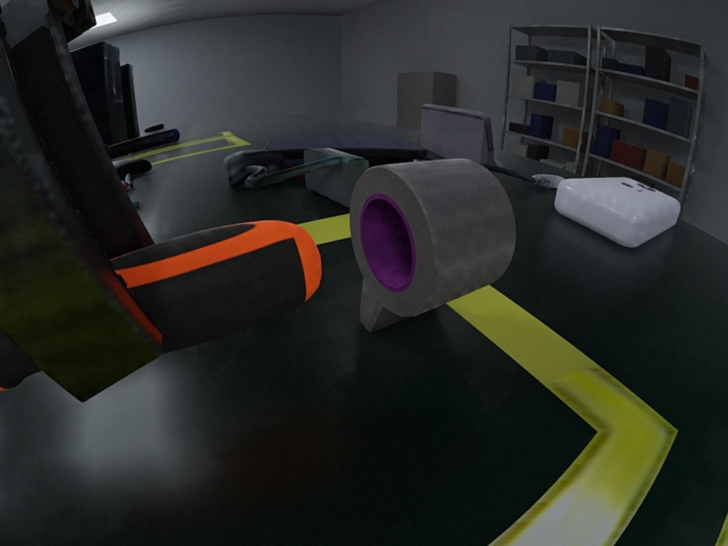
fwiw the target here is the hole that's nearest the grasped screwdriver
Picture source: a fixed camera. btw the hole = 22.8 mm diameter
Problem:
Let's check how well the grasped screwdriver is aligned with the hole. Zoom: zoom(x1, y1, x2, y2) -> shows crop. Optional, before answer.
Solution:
zoom(70, 50, 440, 420)
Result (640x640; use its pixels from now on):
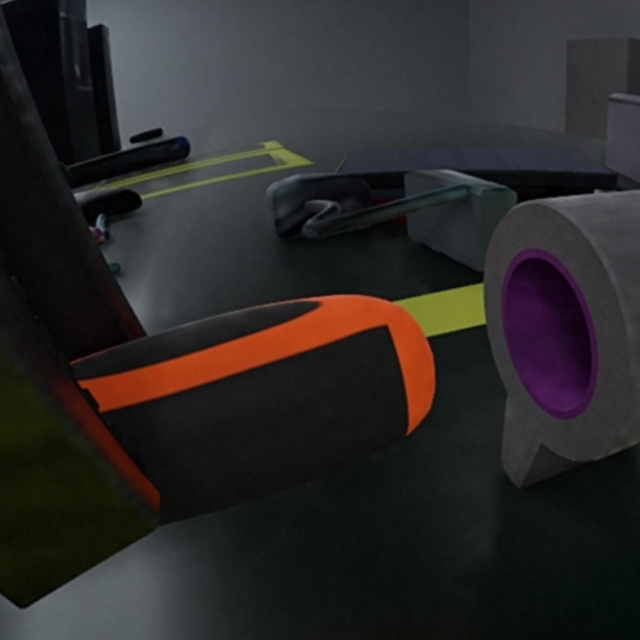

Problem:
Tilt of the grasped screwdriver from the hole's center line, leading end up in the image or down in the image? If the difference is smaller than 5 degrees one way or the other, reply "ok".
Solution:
ok

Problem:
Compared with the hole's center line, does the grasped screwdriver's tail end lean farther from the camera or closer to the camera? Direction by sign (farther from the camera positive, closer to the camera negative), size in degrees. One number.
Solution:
0

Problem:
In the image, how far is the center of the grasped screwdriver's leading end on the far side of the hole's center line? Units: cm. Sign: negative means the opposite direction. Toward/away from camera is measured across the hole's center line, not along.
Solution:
-0.11

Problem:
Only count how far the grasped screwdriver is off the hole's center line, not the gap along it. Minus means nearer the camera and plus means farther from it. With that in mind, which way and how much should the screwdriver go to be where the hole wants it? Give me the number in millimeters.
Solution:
+1.1 mm

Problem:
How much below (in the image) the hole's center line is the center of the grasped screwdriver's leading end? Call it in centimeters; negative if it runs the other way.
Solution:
-0.13

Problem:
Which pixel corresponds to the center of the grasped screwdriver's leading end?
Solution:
(432,354)

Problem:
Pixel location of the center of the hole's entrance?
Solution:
(544,335)

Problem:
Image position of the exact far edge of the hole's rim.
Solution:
(509,343)

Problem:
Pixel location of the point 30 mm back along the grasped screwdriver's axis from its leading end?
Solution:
(205,416)

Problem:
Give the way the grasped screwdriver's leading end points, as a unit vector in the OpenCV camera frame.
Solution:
[0.87, -0.26, 0.42]

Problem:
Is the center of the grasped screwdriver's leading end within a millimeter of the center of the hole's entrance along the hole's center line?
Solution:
no

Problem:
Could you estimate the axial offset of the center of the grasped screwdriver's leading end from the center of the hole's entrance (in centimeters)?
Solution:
1.75 cm

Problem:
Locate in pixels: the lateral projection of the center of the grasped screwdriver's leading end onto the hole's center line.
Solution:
(432,364)

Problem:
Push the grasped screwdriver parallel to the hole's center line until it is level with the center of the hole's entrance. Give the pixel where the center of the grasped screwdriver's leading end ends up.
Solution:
(545,325)
